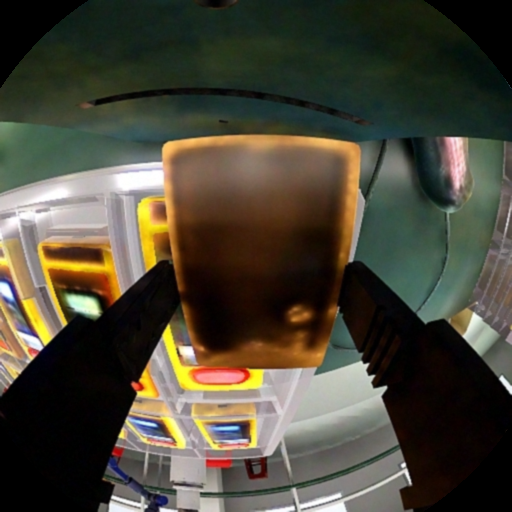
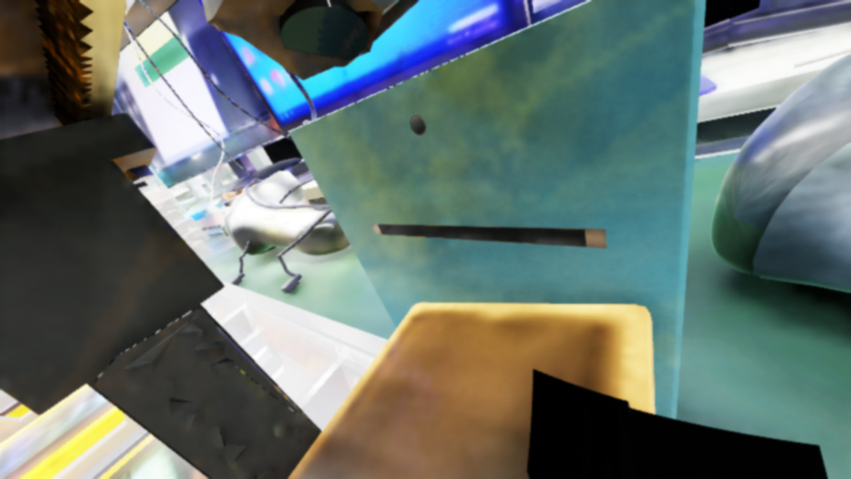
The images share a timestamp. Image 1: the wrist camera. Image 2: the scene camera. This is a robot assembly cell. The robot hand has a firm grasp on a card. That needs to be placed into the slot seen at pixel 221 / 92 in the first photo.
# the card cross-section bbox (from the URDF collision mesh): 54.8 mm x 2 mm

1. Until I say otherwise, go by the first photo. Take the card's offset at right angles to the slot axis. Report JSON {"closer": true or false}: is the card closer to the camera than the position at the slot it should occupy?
{"closer": false}

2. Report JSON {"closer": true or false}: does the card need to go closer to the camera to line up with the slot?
{"closer": true}

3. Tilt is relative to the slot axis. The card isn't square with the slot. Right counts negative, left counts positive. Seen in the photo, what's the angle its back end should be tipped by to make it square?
6.0°

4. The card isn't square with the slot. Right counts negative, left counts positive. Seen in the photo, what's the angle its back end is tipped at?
-6.0°

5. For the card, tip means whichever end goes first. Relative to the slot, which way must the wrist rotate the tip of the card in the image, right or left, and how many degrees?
Right, 6.0 degrees

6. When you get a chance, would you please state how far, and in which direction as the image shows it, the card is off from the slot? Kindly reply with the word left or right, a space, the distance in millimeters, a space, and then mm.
right 9.7 mm
